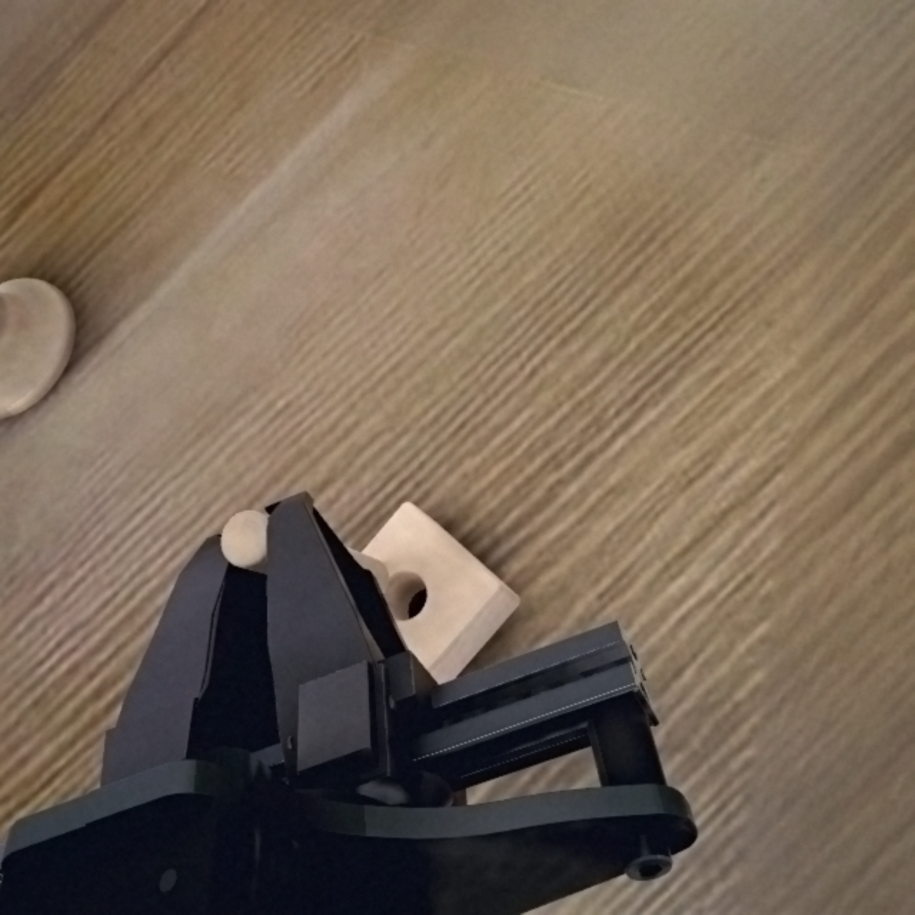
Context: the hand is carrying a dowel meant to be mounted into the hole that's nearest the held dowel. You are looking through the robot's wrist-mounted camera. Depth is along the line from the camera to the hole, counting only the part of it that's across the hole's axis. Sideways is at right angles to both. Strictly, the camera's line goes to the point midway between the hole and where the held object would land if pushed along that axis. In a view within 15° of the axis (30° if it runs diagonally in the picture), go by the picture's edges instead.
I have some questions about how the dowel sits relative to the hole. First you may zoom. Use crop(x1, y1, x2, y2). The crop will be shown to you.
crop(330, 510, 490, 670)
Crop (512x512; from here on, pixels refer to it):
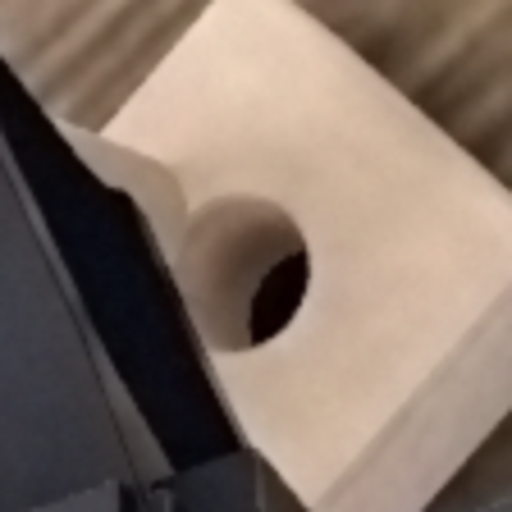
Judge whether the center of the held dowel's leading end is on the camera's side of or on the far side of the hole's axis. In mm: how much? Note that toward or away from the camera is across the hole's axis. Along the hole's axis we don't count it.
Far side, 6.1 mm
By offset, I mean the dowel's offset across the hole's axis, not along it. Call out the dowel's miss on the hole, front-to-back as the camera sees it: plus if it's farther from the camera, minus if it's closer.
+6.1 mm
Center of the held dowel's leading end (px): [123, 223]
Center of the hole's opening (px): [232, 272]
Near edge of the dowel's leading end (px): [181, 254]
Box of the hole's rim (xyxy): [158, 194, 306, 351]
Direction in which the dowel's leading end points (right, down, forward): [0.31, 0.25, 0.92]
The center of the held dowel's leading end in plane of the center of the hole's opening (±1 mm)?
No
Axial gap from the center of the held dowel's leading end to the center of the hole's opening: 4.6 mm
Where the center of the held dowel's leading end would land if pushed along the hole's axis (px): [152, 238]
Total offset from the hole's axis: 6.1 mm
